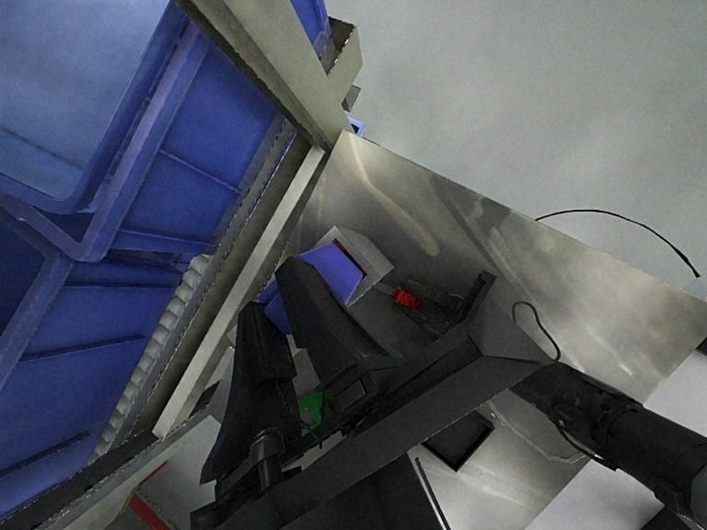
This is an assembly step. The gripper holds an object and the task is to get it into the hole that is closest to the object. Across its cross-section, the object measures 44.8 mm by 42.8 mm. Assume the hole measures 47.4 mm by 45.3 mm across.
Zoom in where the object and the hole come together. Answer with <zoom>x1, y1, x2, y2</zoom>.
<zoom>240, 200, 380, 340</zoom>
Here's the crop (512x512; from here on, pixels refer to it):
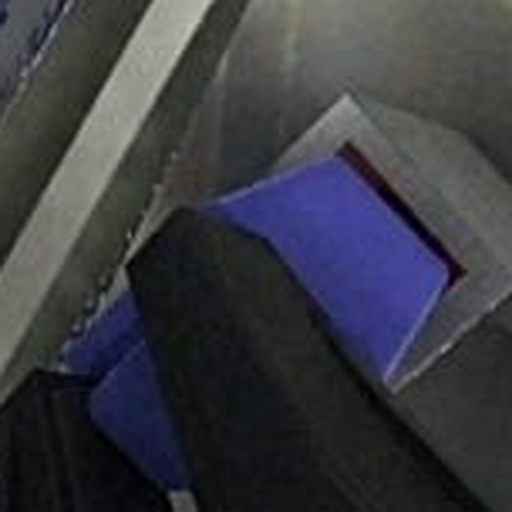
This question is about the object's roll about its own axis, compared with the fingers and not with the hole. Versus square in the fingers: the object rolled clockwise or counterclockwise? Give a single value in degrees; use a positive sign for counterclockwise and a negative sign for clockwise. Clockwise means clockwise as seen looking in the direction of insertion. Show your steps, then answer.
Across its leading end, its midline runs from (273, 210) to (392, 332)
Square in the fingers, that would run from (272, 210) to (393, 331)
So it's rolled about 1° clockwise
Answer: -1
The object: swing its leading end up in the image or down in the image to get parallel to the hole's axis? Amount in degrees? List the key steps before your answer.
Leading end at (333, 271)
50 mm back along its center line: (257, 336)
If it were straight, that would be at (244, 294)
The difference has a component of 44.0 px down in the image
At about 5.17 px/mm, that's 44.0 / 5.17 = 8.5 mm
Its tail end leans asin(8.5 / 50) = 10° that way, so its leading end points up in the image
Answer: down, 10°
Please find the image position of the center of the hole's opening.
(341, 267)
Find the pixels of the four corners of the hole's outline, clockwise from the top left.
(225, 261), (349, 140), (466, 272), (334, 391)
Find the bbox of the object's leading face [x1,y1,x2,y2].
[217, 148, 455, 386]
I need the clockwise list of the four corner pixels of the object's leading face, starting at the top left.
(332, 148), (455, 274), (333, 386), (217, 268)
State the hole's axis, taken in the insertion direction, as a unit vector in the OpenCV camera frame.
[0.25, -0.05, 0.97]
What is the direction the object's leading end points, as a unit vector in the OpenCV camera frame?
[0.20, -0.21, 0.96]
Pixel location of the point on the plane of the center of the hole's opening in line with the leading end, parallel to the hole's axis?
(341, 269)
